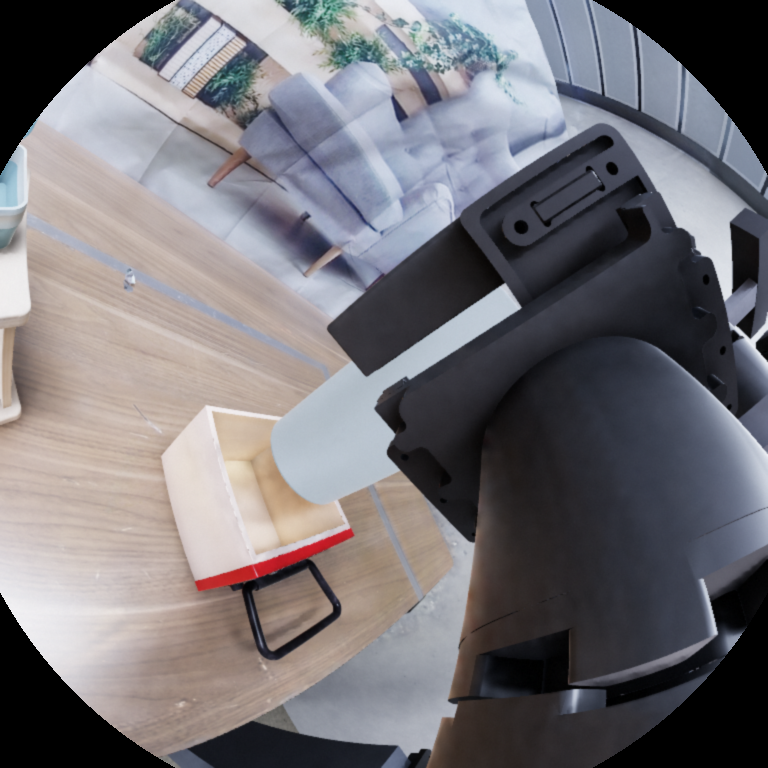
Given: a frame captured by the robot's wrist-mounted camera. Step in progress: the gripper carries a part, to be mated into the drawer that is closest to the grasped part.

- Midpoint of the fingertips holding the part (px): (467, 369)
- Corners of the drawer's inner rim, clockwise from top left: (211, 410), (302, 423), (344, 524), (255, 555)
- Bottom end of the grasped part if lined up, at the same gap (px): (302, 463)
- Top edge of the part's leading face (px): (280, 420)

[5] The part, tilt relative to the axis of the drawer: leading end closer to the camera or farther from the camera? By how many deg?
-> 3° closer

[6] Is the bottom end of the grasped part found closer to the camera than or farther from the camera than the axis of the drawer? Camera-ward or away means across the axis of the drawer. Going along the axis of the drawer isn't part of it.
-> Farther
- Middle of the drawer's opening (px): (282, 475)
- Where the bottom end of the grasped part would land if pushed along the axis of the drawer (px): (285, 473)
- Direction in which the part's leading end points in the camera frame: [-0.81, 0.54, 0.21]
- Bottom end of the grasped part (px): (305, 461)
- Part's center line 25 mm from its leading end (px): (330, 445)
